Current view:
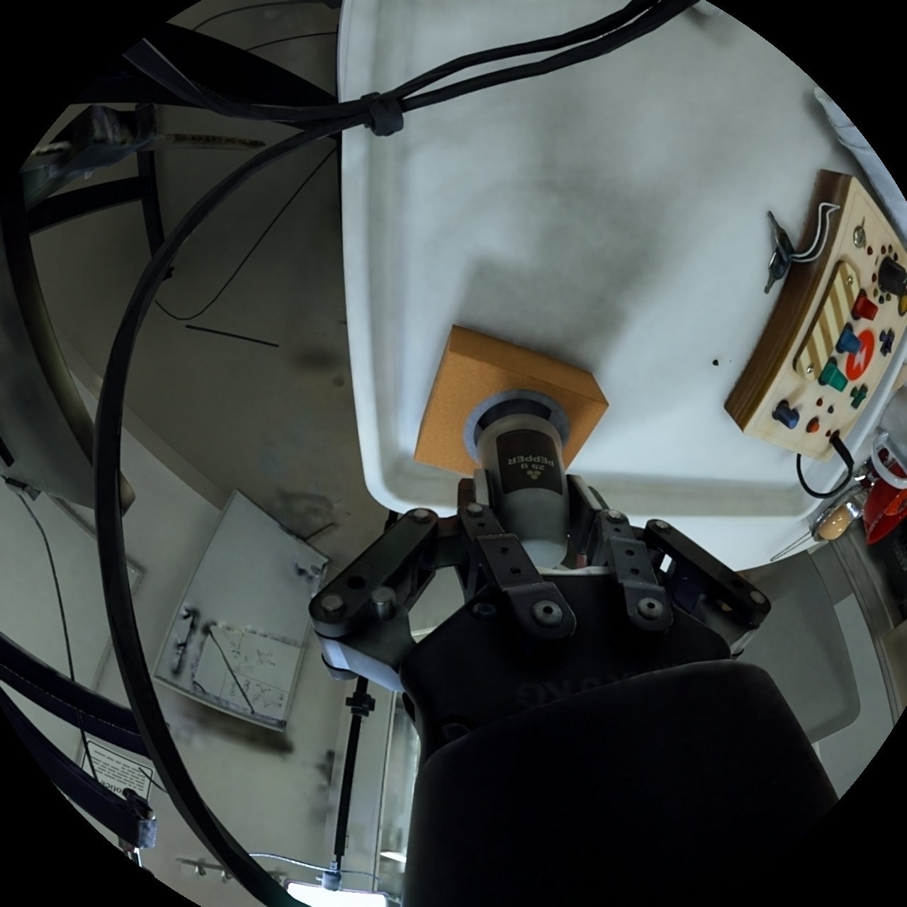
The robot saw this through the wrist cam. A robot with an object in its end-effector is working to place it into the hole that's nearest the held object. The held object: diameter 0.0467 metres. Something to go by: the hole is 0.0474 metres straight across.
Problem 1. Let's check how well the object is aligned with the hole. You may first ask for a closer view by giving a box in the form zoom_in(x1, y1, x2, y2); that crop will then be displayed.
zoom_in(400, 350, 640, 590)
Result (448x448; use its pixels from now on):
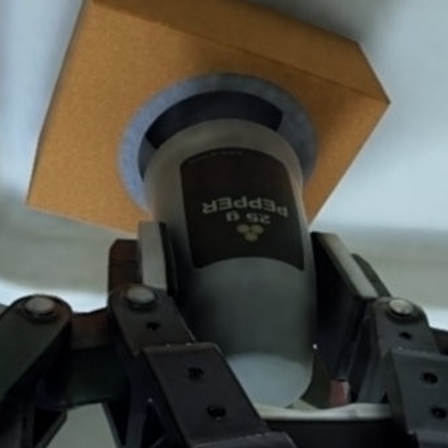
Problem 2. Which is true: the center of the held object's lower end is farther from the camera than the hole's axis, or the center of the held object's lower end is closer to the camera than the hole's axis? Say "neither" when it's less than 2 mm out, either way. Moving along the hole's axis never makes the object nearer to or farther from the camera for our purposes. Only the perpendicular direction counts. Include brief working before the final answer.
Leading end at [222, 183], hole at [219, 160]
Gap along the axis ≈ 2.1 mm
Pushed straight in, it lands at [221, 178]
Its miss has a component of 18.8 px farther from the camera
Scale that way ≈ 2.66 px/mm
Offset = 18.8 / 2.66 = 7.1 mm
=> farther
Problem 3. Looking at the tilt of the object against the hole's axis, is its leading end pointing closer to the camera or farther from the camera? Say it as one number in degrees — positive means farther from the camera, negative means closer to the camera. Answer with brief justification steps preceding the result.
Leading end at [222, 183]
50 mm back along its center line: [240, 318]
If it were straight, that would be at [240, 318]
The difference has a component of 0.0 px farther from the camera
At about 2.56 px/mm, that's 0.0 / 2.56 = 0.0 mm
Its rear end leans asin(0.0 / 50) = 0° that way
=> 0
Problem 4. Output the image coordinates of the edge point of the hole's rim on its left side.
[138, 172]
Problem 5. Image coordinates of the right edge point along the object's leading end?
[300, 171]
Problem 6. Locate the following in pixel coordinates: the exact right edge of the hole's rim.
[300, 148]
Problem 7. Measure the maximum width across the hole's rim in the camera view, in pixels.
162 px
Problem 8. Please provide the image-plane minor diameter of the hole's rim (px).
129 px
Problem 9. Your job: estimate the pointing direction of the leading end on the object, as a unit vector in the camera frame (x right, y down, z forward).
[0.05, -0.65, 0.76]
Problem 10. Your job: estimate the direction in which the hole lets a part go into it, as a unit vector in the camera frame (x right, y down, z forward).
[0.05, -0.65, 0.76]
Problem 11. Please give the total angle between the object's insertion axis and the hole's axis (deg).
0°
